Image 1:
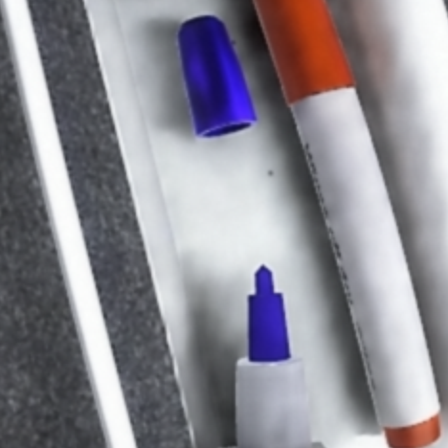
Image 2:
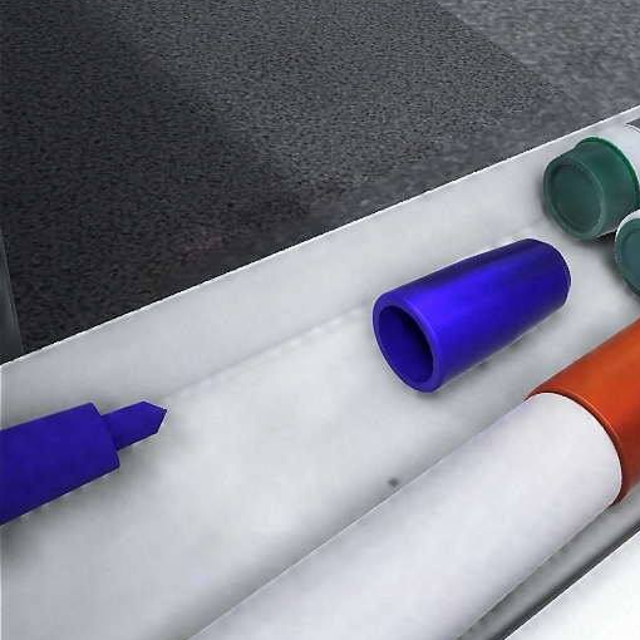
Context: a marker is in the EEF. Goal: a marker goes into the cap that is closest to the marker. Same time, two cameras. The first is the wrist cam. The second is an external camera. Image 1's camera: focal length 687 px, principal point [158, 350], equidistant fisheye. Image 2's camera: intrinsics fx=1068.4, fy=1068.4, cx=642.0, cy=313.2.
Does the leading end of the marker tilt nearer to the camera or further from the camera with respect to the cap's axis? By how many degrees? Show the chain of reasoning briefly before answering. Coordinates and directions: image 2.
If it were straight, the marker would be seen about 73° from end-on
It's seen about 80° from end-on
Its tail end leans 80 - 73 = 7° further from the camera, so its leading end points nearer to the camera
Answer: nearer, 7°
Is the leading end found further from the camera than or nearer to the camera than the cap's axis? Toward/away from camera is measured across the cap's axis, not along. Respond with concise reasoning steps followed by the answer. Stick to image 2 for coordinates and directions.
Image 2: leading end at [167, 409], cap at [405, 344]
Image 1: leading end at [262, 264], cap at [227, 129]
Let g be the gap along the axis, d the offset away from image 2's camera, and s the offset downward in image 2
s ≈ -6.0 mm
In image 2 it looks 27.1 mm out along the axis: 0.87 g + 0.48 d + 0.01 s = 27.1
In image 1 it looks 0.6 mm across the axis (right is positive): -0.88 d + 0.48 s = 0.6
Solving: g = 33.4 mm, d = -4.0 mm
Answer: nearer
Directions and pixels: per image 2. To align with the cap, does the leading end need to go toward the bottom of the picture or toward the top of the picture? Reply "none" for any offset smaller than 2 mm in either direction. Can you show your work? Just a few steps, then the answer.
Leading end at [167, 409], cap at [405, 344]
Gap along the axis ≈ 33.3 mm
Pushed straight in, it lands at [398, 299]
Its miss has a component of 43.6 px toward the top of the picture
Scale that way ≈ 7.32 px/mm
Offset = 43.6 / 7.32 = 6.0 mm
Answer: down
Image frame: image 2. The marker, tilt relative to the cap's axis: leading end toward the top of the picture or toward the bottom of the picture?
down
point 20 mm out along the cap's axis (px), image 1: [247, 209]
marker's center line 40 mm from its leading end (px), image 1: [273, 433]
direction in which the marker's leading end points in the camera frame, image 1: [-0.09, -0.99, -0.14]
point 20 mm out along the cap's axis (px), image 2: [279, 409]
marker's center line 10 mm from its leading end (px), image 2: [76, 446]
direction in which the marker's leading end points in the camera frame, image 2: [0.76, -0.35, 0.56]
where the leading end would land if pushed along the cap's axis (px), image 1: [228, 124]
